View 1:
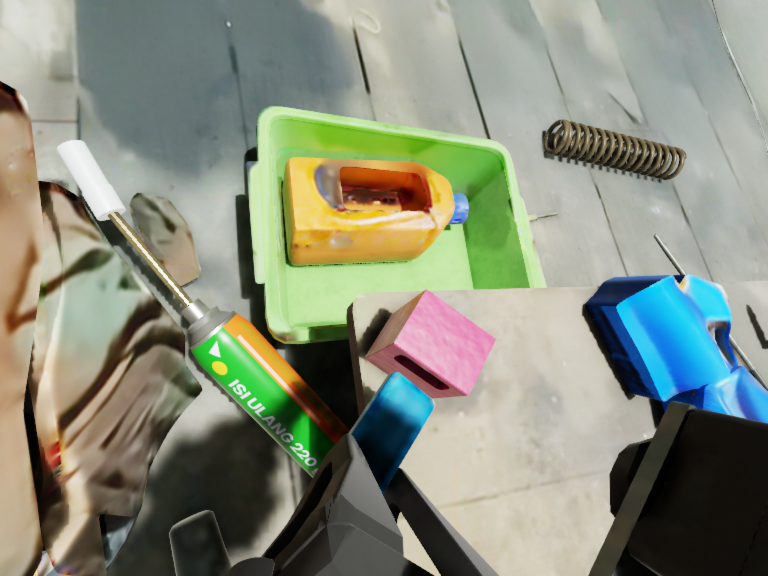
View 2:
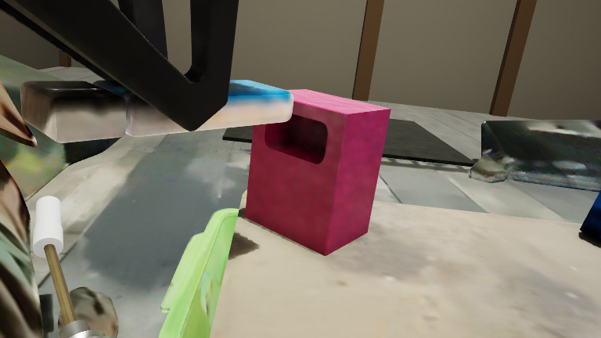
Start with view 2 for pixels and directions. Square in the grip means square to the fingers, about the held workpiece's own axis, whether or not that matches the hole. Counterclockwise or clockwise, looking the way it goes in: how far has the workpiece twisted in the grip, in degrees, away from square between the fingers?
counterclockwise, 7.6 degrees

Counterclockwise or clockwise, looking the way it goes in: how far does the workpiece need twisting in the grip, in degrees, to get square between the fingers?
clockwise, 7.6 degrees

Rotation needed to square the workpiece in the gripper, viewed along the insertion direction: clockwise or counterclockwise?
Clockwise

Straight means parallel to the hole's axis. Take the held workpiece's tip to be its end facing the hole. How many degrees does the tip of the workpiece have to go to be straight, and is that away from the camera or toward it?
3.5°, away from the camera

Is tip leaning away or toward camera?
toward

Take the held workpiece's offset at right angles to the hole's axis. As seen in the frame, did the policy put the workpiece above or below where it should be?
Above

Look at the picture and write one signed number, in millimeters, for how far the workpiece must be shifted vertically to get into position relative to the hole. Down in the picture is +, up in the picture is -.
+14.1 mm
